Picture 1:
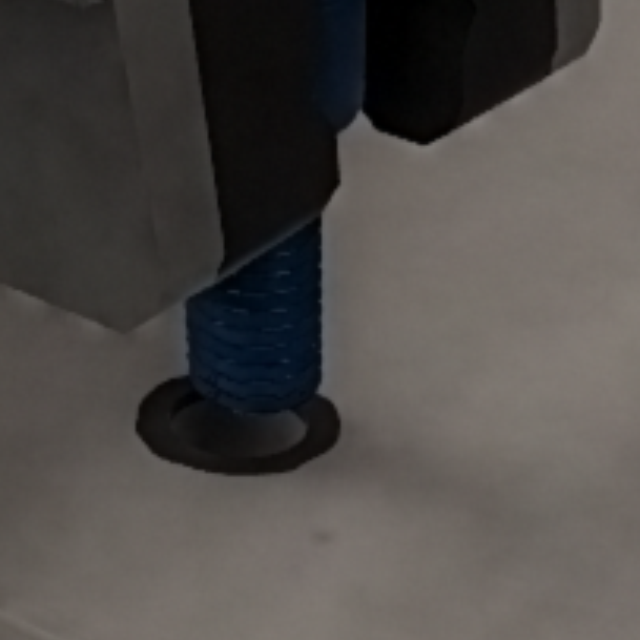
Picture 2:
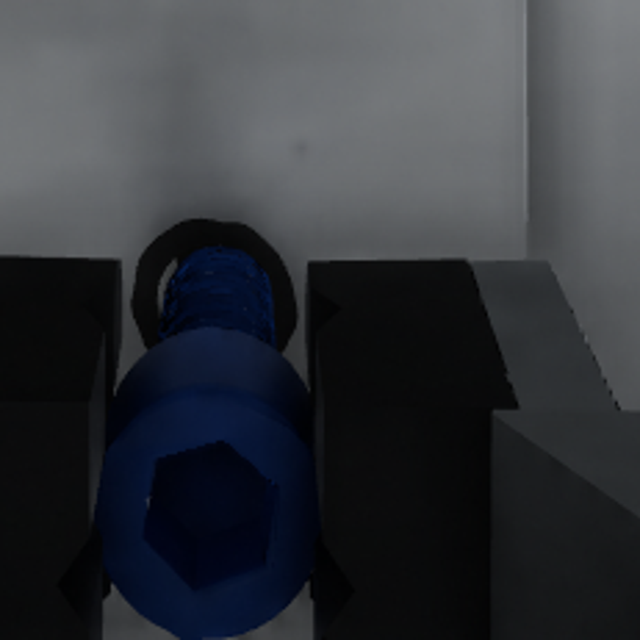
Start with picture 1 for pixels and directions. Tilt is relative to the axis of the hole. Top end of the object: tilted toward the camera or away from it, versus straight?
Toward

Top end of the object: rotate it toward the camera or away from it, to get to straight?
Away

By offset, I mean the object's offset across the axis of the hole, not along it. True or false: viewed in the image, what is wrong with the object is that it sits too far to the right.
True

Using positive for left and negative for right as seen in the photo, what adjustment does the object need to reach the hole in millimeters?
+1 mm

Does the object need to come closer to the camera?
No.

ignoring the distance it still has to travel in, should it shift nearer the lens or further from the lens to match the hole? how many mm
further from the lens, 2 mm
